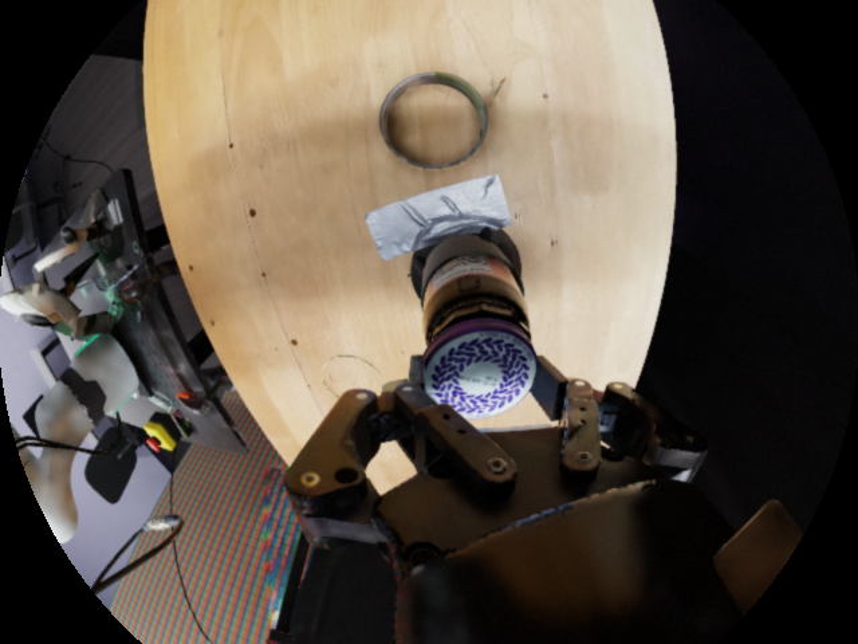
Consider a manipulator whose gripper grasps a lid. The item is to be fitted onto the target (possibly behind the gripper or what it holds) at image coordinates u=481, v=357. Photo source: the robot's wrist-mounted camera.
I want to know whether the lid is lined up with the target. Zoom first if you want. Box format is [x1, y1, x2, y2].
[350, 220, 560, 430]
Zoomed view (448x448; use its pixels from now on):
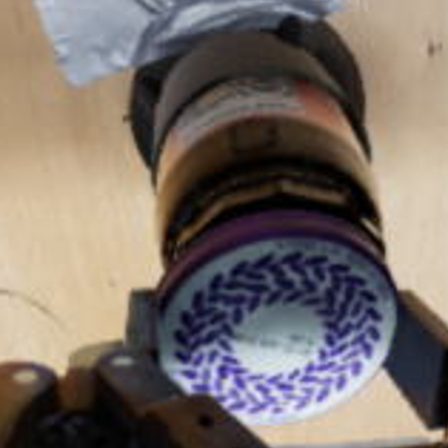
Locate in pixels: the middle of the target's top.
(280, 293)
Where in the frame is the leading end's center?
(274, 319)
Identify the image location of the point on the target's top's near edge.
(265, 193)
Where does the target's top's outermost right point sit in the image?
(390, 275)
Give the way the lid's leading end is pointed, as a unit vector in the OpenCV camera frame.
[-0.02, -0.49, 0.87]
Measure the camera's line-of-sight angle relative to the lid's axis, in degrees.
40 degrees
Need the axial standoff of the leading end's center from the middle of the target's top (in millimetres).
3.1 mm
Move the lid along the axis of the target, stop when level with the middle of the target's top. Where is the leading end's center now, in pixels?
(273, 312)
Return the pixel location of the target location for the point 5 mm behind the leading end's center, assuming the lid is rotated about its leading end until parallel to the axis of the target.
(275, 331)
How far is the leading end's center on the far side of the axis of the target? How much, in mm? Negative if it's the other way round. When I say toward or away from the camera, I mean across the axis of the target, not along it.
5.9
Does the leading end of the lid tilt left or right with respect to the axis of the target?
Left
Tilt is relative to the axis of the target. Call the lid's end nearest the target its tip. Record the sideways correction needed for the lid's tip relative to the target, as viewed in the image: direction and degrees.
Right, 4°
